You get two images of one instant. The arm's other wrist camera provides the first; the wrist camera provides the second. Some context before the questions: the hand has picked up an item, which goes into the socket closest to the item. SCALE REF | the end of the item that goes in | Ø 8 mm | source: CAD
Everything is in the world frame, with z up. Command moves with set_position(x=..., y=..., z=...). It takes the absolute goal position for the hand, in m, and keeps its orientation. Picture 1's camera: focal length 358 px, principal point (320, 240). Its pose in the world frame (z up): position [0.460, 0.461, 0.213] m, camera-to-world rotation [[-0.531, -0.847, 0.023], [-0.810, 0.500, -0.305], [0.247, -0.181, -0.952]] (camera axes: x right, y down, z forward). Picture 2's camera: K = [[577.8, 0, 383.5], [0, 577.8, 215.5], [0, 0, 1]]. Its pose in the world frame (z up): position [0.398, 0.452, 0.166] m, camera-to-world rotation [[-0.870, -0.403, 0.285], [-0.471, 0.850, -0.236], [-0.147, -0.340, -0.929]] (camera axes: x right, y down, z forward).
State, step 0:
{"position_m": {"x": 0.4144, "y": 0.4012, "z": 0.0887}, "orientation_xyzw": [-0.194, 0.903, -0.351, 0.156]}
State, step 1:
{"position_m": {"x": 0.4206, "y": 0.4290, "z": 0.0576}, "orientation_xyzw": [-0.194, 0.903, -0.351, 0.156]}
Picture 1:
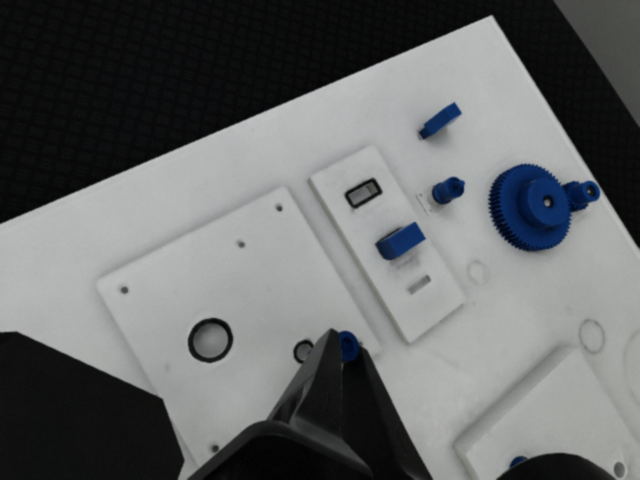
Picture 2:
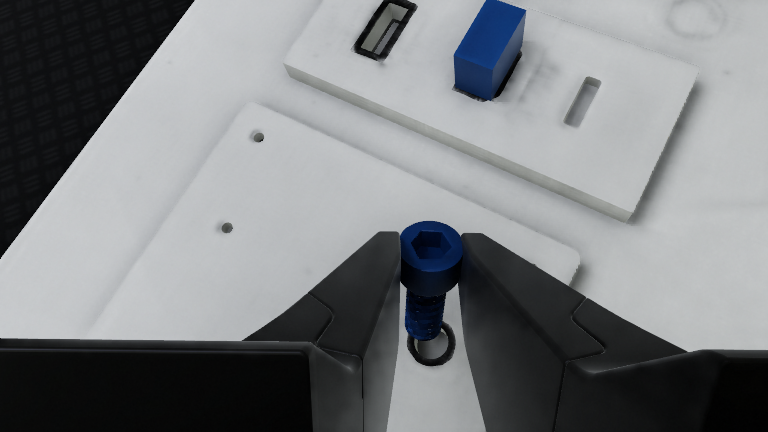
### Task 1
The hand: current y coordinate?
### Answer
0.4290
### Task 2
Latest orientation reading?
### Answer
[-0.194, 0.903, -0.351, 0.156]
